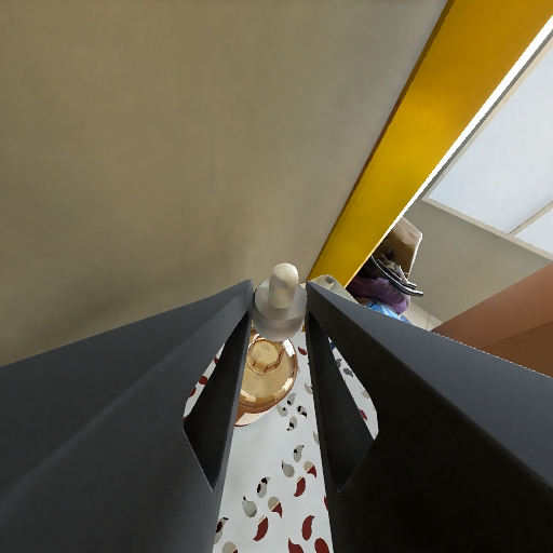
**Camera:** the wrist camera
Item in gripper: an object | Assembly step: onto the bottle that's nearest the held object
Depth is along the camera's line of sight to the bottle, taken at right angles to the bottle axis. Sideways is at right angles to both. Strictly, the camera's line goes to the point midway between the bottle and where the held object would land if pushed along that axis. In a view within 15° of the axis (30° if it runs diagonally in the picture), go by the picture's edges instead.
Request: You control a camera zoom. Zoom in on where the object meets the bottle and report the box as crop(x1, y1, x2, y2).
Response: crop(200, 240, 350, 390)
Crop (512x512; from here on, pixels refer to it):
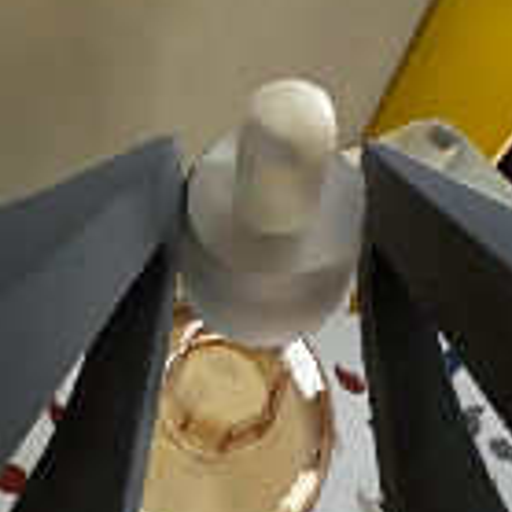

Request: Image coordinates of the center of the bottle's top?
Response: (232, 367)

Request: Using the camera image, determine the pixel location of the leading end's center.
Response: (264, 262)

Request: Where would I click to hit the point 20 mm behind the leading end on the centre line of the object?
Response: (268, 182)

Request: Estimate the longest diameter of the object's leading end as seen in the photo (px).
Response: 172

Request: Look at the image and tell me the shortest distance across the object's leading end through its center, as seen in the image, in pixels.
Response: 156

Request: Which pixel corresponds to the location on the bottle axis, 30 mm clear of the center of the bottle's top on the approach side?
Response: (274, 276)

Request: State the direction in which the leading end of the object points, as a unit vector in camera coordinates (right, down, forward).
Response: [-0.02, 0.64, 0.77]

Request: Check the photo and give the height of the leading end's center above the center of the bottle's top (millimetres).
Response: 22.4

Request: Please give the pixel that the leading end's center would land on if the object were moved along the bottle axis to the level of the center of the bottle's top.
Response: (236, 329)

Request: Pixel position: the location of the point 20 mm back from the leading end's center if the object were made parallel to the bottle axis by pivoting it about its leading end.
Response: (300, 178)

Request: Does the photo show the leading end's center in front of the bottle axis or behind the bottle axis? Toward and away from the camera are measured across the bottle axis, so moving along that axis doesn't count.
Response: behind

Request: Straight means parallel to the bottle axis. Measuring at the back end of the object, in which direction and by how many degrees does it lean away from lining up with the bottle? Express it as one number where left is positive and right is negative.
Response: +9°

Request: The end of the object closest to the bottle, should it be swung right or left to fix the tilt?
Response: It should be swung left.

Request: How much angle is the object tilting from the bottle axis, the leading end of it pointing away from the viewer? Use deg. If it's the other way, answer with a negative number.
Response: +7

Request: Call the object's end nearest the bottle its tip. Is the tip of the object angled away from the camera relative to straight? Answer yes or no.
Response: yes
